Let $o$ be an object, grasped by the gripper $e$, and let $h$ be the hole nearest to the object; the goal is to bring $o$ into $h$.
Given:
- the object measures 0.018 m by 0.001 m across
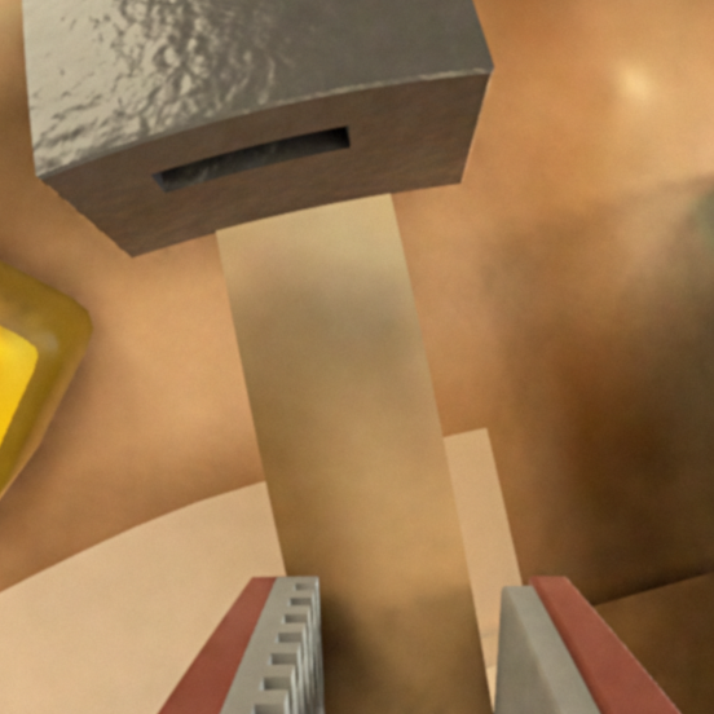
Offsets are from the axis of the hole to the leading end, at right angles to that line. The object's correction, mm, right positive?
-4.1 mm
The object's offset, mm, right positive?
4.1 mm
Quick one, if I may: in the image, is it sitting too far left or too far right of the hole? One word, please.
right
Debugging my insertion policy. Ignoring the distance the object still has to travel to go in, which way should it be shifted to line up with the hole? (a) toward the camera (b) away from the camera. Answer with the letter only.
b
